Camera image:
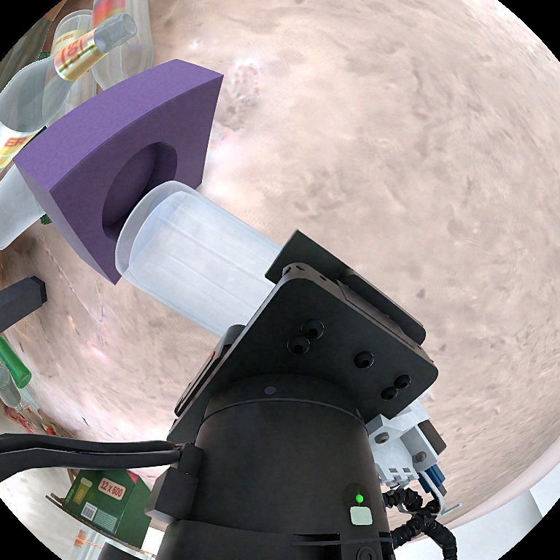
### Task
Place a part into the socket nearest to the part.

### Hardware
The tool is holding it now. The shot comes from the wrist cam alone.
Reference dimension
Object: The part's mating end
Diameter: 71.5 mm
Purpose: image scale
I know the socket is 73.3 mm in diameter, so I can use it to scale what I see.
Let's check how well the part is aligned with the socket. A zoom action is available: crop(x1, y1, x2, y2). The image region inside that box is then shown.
crop(40, 50, 360, 370)
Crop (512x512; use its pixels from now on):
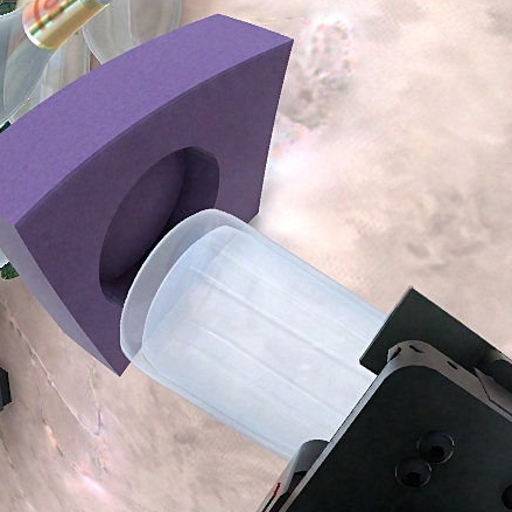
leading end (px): [169, 281]
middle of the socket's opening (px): [164, 230]
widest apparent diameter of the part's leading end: 164 px
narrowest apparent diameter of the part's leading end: 57 px
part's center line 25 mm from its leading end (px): [217, 312]
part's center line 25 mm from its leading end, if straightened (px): [217, 311]
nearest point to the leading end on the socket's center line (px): [188, 244]
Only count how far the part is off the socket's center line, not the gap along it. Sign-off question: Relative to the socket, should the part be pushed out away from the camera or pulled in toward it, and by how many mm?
In toward the camera, 3 mm
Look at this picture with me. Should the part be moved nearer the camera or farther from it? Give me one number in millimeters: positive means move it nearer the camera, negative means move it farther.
+3 mm
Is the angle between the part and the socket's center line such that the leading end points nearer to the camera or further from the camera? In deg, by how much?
nearer, 4.2°
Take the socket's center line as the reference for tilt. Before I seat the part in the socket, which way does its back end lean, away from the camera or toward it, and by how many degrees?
Away from the camera, by 4.2 degrees.
